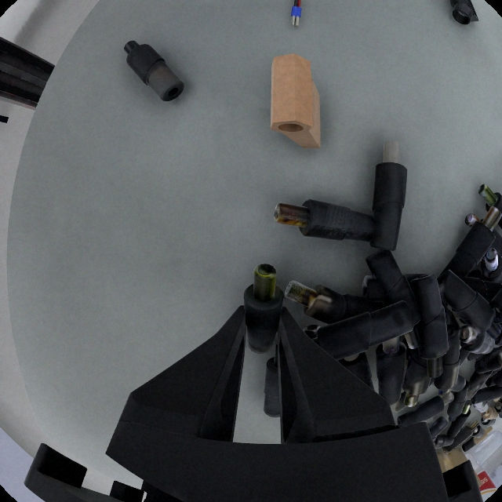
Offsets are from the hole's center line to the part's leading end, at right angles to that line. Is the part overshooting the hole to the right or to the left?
left

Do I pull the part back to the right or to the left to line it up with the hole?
right

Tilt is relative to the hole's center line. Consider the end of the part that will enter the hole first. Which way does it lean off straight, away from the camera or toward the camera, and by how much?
Toward the camera, 26°

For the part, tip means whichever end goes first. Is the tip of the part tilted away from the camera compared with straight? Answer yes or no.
no
